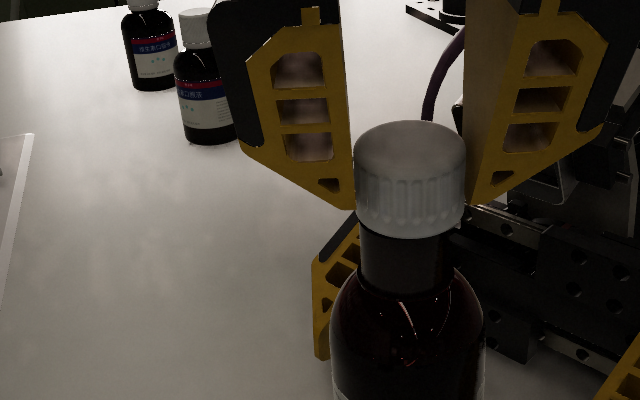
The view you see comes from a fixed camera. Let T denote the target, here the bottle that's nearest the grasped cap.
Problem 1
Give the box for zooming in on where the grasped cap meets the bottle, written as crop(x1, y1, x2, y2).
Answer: crop(280, 100, 500, 320)
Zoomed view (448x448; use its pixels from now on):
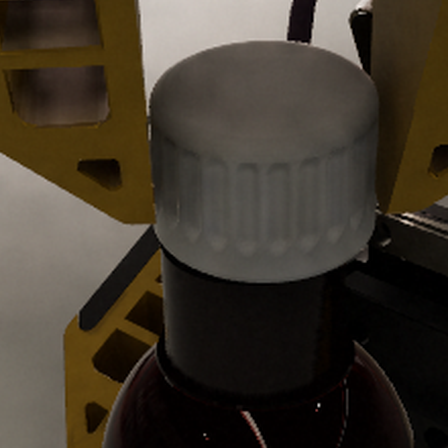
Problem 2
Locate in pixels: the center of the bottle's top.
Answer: (252, 236)
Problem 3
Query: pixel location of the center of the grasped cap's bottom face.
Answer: (263, 216)
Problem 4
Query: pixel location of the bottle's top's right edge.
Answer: (346, 235)
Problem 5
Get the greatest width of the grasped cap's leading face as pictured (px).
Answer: 222 px
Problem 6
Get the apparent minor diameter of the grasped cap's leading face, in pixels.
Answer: 125 px
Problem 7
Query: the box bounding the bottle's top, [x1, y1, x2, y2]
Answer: [159, 192, 345, 285]
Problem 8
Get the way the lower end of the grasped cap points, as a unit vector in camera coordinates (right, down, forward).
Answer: [0.07, 0.83, 0.56]
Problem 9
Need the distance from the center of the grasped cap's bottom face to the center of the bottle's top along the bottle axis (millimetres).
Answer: 4.8 mm
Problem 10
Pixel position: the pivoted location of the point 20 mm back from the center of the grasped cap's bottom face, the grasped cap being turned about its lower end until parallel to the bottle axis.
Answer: (260, 81)
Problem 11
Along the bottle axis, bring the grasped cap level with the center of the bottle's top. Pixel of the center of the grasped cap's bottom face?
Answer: (263, 247)
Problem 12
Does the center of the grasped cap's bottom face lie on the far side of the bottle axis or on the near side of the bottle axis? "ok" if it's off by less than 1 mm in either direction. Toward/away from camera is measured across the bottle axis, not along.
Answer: Near side
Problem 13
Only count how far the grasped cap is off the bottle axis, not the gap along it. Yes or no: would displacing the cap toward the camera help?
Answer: No
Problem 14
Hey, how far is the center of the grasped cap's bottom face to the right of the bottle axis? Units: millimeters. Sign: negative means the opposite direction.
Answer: 1.6
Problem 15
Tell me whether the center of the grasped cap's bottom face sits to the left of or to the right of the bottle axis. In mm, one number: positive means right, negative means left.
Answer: 1.6
